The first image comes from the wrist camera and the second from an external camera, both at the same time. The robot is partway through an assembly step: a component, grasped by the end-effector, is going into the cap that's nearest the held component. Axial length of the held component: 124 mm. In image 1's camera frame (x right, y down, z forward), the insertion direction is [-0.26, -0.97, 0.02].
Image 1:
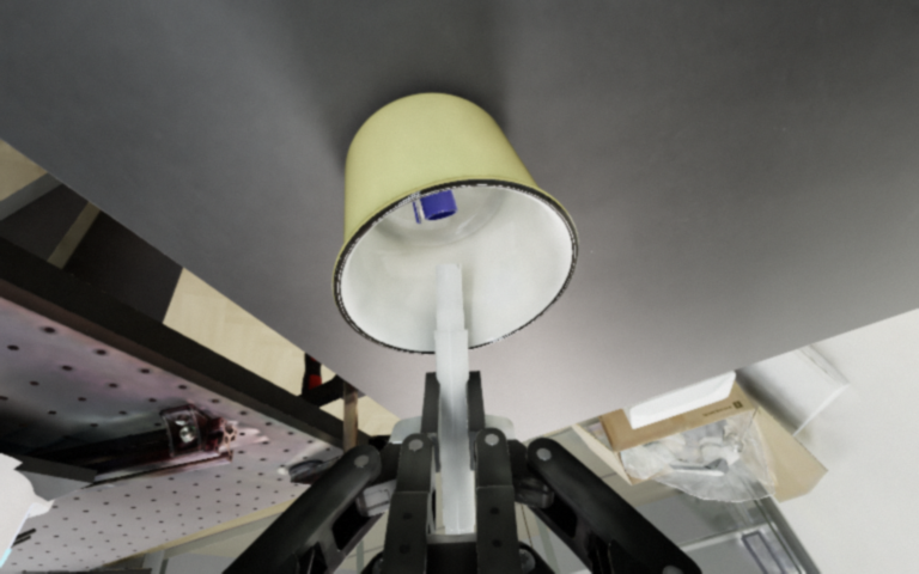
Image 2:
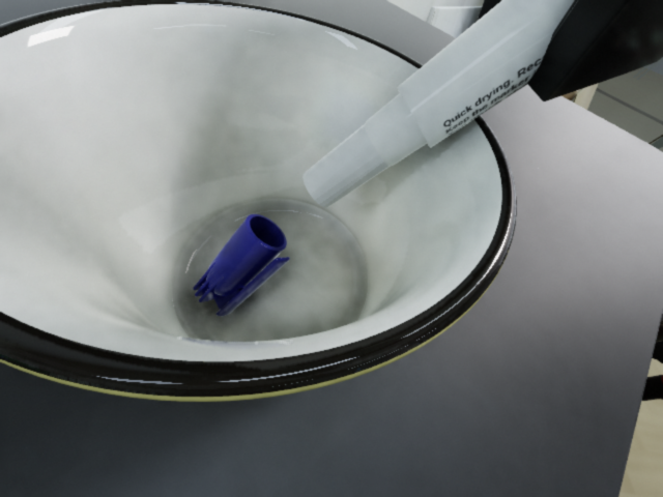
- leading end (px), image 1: [447, 264]
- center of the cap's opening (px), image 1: [441, 215]
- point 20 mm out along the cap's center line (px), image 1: [453, 257]
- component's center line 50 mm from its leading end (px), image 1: [452, 374]
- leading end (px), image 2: [317, 189]
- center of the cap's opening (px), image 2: [267, 231]
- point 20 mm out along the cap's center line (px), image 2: [306, 188]
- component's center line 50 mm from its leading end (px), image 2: [512, 46]
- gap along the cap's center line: 22.7 mm
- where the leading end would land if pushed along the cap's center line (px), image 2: [271, 238]
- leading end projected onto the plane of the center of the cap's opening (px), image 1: [435, 217]

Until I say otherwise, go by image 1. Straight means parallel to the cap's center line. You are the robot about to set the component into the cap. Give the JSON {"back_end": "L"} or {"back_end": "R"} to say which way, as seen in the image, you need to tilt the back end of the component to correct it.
{"back_end": "R"}

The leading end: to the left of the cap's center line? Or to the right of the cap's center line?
left

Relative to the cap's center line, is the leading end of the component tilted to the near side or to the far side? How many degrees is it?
0°

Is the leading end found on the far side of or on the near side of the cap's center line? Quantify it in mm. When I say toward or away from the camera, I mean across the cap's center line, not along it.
far side, 0.2 mm
